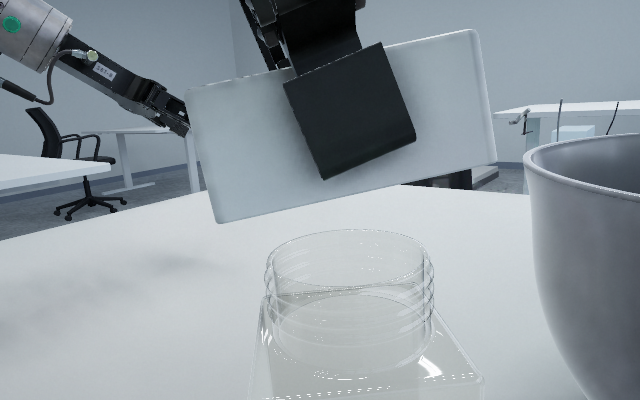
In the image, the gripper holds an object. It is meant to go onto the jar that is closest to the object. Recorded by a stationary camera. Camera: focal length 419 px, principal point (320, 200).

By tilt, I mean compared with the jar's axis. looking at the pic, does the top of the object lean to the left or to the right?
left
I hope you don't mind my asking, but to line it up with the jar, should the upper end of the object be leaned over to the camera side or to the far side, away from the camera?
Camera side
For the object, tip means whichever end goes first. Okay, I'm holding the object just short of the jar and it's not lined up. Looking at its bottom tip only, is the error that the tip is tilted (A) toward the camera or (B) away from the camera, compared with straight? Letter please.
A
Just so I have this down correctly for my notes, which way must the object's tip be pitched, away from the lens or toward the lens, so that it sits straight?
Away
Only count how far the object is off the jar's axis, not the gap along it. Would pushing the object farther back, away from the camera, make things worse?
No
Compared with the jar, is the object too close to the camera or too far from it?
Too close
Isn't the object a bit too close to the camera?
Yes
